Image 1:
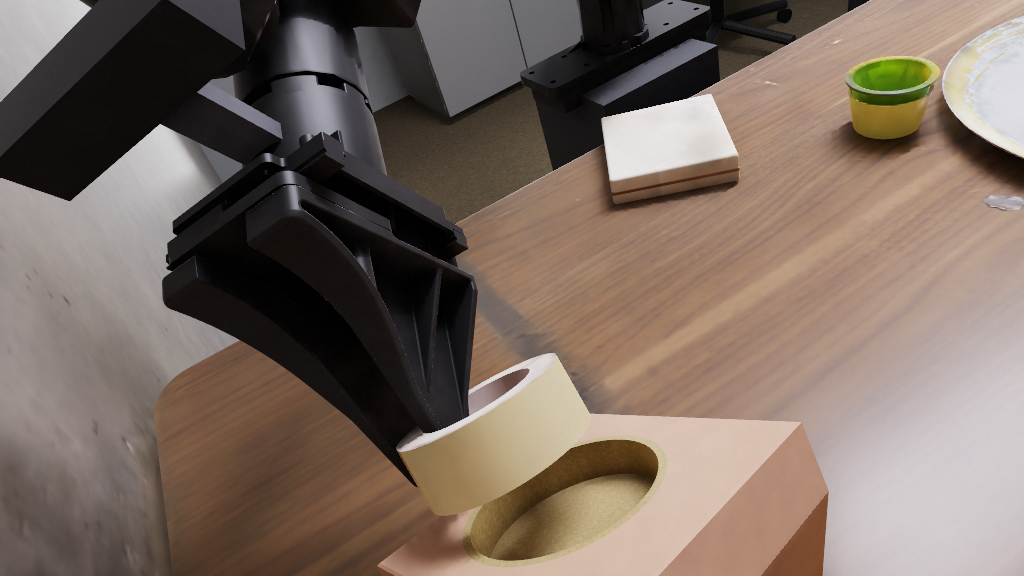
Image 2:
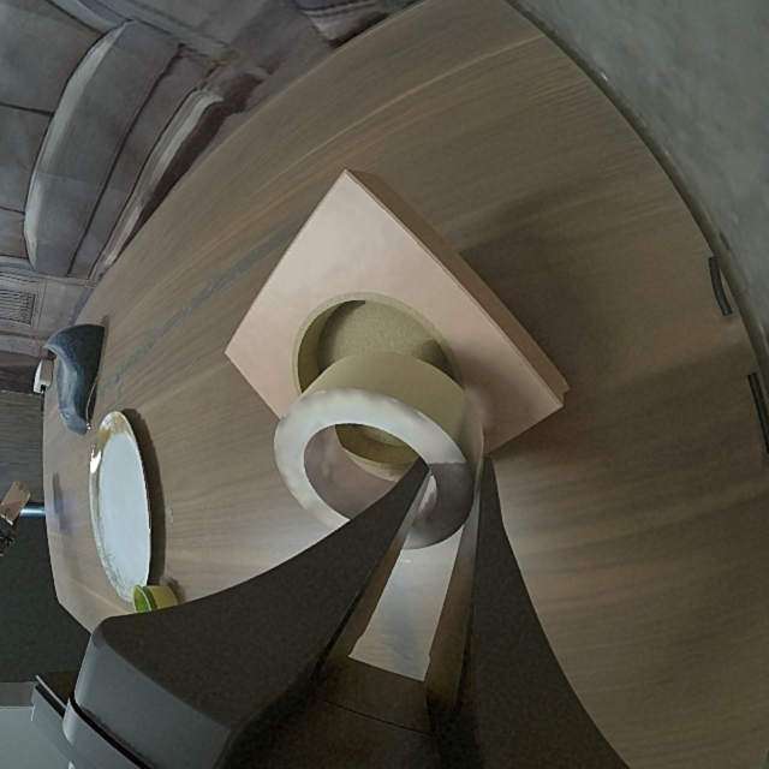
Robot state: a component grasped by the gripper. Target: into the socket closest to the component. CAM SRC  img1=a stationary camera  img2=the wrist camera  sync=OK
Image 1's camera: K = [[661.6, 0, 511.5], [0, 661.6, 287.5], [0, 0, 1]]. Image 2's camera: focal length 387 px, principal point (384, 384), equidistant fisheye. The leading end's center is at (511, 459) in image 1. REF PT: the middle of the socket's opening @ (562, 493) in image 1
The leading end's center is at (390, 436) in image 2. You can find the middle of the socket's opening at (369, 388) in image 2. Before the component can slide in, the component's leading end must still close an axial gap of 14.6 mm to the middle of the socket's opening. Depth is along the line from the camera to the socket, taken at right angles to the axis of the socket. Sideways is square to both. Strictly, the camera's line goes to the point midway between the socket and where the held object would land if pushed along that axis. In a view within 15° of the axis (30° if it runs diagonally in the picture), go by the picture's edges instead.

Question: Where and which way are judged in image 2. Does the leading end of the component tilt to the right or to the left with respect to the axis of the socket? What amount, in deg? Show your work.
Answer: Leading end at (390, 436)
20 mm back along its center line: (373, 469)
If it were straight, that would be at (366, 465)
The difference has a component of 8.0 px to the right
At about 2.95 px/mm, that's 8.0 / 2.95 = 2.7 mm
Its tail end leans asin(2.7 / 20) = 8° that way, so its leading end points to the left
Answer: 8 deg left

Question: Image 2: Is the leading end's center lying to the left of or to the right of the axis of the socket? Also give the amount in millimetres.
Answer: 19.0 mm right
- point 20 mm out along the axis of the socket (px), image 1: (540, 445)
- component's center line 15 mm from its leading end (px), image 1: (491, 425)
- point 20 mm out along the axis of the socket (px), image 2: (345, 409)
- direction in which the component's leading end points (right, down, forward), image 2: [0.31, -0.47, 0.83]
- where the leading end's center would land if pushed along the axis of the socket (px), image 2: (405, 418)
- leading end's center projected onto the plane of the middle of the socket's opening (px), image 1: (526, 492)

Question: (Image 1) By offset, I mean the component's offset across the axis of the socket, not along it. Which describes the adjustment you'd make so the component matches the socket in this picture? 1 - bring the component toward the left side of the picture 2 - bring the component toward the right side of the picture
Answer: 2
